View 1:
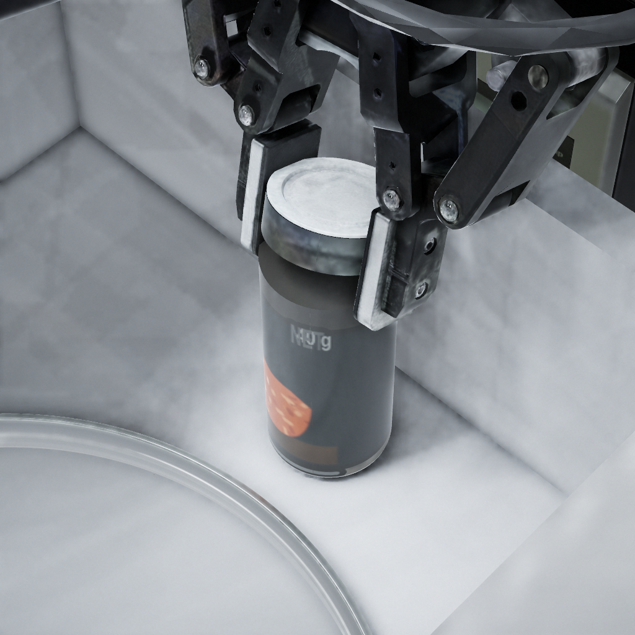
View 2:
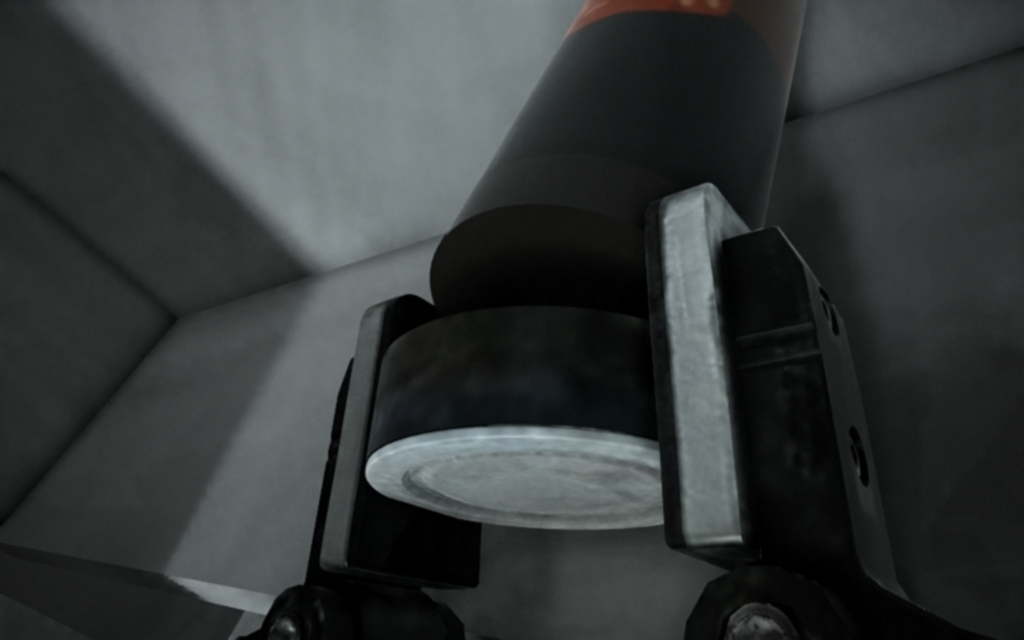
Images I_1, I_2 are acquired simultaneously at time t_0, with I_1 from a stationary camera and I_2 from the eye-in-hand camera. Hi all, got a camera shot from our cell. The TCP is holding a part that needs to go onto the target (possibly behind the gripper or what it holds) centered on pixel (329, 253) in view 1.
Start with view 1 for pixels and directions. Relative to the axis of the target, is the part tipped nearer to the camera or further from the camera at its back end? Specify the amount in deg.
18° further
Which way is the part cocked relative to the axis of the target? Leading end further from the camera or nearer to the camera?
Nearer
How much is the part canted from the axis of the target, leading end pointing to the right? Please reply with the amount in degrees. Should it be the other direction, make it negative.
-8
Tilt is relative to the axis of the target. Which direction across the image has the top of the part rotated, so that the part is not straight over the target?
Right
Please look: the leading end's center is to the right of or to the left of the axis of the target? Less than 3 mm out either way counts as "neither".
neither
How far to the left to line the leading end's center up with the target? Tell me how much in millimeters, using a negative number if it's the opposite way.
1.0
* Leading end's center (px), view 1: (333, 234)
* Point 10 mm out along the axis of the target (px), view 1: (329, 230)
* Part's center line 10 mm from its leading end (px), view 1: (338, 204)
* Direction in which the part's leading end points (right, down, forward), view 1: [-0.13, 0.81, 0.57]
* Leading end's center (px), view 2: (549, 386)
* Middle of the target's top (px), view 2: (574, 329)
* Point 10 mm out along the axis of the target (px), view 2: (549, 391)
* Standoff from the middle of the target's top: 8.7 mm
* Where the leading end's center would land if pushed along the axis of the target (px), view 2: (570, 332)
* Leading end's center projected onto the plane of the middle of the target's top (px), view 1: (333, 254)
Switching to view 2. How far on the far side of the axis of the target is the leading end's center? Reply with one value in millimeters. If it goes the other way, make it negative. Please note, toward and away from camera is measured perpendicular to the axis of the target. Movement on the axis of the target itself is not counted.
1.0
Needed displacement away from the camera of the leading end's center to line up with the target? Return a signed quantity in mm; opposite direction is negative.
-1.0
